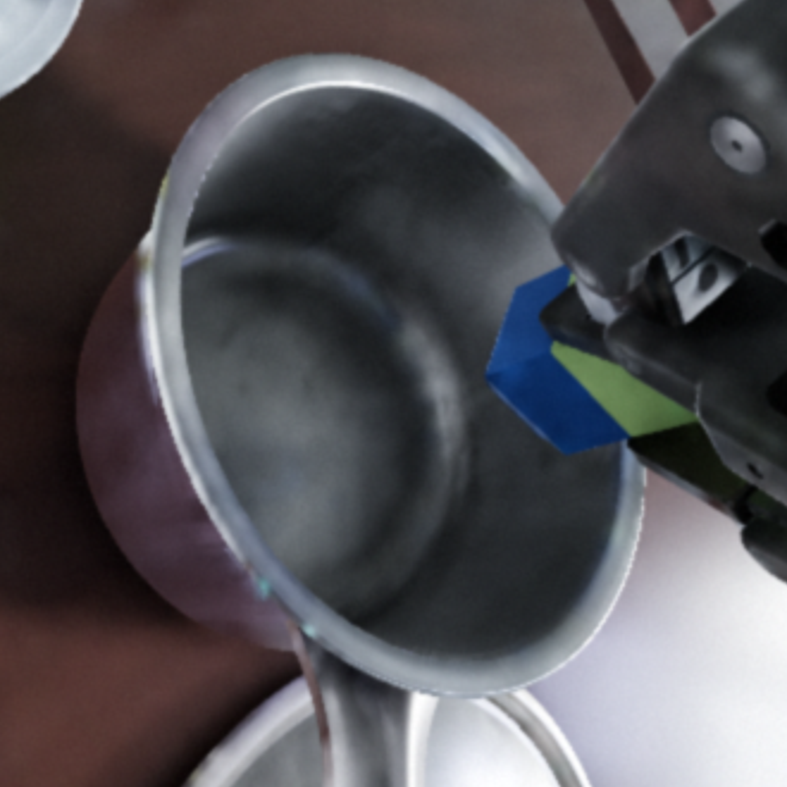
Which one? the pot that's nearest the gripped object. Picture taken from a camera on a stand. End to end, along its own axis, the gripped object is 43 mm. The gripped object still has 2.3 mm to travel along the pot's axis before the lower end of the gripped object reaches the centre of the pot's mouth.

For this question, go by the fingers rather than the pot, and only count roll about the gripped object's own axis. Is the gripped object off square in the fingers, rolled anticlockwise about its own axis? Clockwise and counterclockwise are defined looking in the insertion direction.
yes

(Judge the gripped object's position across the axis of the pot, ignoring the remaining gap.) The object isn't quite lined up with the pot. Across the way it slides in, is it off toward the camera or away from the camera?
away

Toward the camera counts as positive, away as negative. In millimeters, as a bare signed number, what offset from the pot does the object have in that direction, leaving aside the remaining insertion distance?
-18
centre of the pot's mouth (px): (458, 343)
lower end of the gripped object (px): (526, 374)
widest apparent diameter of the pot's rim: 603 px
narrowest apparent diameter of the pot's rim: 406 px
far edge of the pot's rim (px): (593, 295)
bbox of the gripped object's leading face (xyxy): [478, 304, 566, 447]
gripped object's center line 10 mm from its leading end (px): (557, 363)
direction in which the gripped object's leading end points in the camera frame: [-0.69, 0.32, 0.65]
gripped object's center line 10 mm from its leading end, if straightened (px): (556, 363)
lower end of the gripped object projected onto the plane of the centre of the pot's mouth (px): (519, 377)
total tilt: 1 degree
